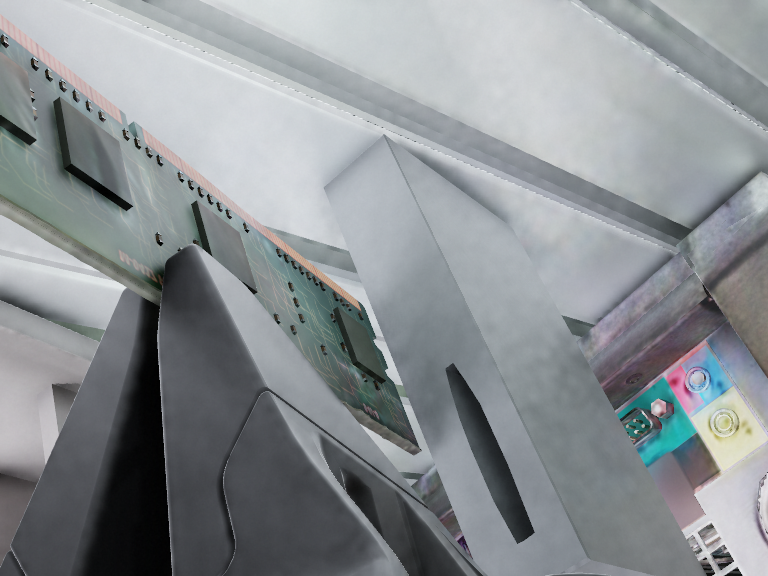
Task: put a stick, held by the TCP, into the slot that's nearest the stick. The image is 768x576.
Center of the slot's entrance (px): (484, 447)
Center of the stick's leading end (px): (388, 376)
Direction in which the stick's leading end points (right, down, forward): [0.48, 0.41, 0.78]
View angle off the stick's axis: 35.1°
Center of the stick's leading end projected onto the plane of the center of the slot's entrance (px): (399, 381)
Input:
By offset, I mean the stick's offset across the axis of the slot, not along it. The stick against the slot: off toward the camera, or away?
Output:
away
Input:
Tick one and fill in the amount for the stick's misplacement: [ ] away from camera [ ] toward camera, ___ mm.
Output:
Away from camera, 21 mm
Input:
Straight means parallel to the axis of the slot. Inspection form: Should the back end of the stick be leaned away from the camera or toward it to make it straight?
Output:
The back end should be leaned 6.6° away from the camera.
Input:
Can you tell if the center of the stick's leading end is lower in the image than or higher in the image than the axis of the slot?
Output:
Higher
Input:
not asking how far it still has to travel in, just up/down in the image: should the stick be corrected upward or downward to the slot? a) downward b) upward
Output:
a
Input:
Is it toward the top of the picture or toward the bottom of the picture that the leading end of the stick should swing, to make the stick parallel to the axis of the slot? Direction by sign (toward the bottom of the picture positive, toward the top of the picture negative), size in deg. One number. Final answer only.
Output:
-6.9
